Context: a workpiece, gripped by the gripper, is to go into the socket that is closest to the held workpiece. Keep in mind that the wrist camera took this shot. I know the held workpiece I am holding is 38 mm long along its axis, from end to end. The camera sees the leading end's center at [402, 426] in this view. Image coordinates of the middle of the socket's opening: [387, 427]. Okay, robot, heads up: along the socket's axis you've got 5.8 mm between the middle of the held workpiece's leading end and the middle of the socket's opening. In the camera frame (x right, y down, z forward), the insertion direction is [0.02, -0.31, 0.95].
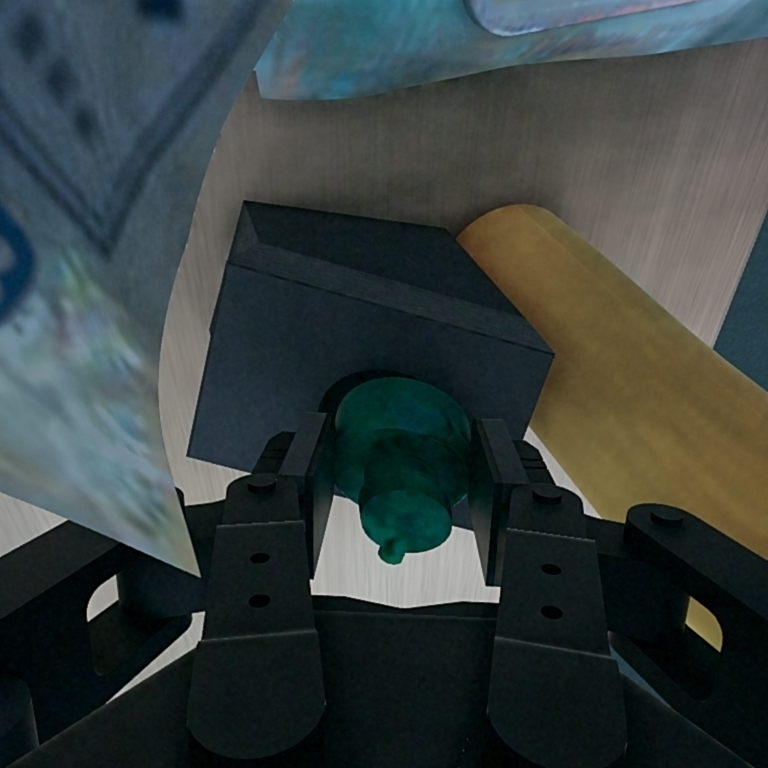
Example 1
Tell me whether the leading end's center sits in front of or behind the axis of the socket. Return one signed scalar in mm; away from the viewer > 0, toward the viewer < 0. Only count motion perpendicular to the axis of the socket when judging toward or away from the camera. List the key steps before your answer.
Leading end at [402, 426], socket at [387, 427]
Gap along the axis ≈ 5.8 mm
Pushed straight in, it lands at [402, 418]
Its miss has a component of 9.1 px toward the viewer
Scale that way ≈ 3.46 px/mm
Offset = 9.1 / 3.46 = 2.6 mm
Answer: -2.6
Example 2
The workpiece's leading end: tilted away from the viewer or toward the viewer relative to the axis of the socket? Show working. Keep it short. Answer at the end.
If it were straight, the workpiece would be seen about 22° from end-on
It's seen about 35° from end-on
Its rear end leans 35 - 22 = 13° away from the viewer, so its leading end points toward the viewer
Answer: Toward
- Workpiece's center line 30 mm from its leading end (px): [405, 503]
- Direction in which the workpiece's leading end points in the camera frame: [0.01, -0.52, 0.86]
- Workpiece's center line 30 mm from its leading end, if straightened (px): [404, 477]
